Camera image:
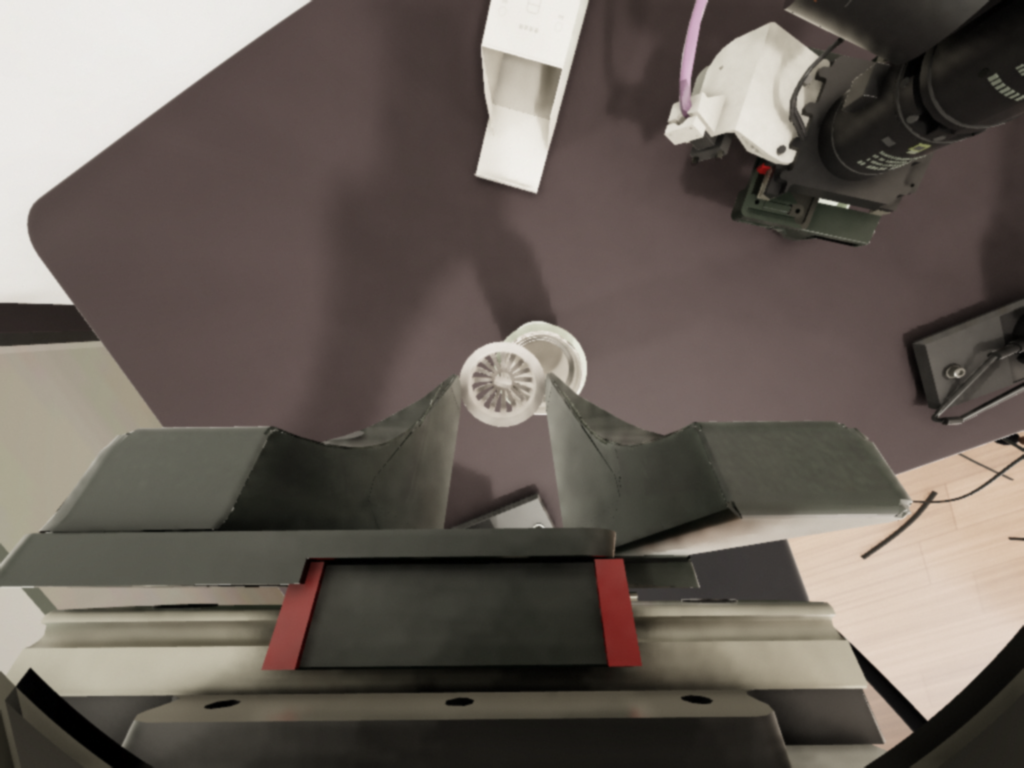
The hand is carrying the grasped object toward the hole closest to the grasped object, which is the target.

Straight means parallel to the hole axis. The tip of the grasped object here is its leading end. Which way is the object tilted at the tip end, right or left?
Left
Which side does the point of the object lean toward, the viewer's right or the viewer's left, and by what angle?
The viewer's left, 3°
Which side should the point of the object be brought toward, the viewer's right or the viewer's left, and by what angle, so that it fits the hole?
The viewer's right, 3°
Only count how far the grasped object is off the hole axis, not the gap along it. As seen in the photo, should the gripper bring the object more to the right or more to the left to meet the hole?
It should bring it more to the right.
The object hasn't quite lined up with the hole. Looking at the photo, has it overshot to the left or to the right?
It has overshot to the left.
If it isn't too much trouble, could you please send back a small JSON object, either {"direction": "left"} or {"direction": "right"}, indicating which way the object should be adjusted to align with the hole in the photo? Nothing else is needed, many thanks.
{"direction": "right"}
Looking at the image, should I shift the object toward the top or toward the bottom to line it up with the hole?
Shift it toward the bottom of the image.
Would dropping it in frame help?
Yes
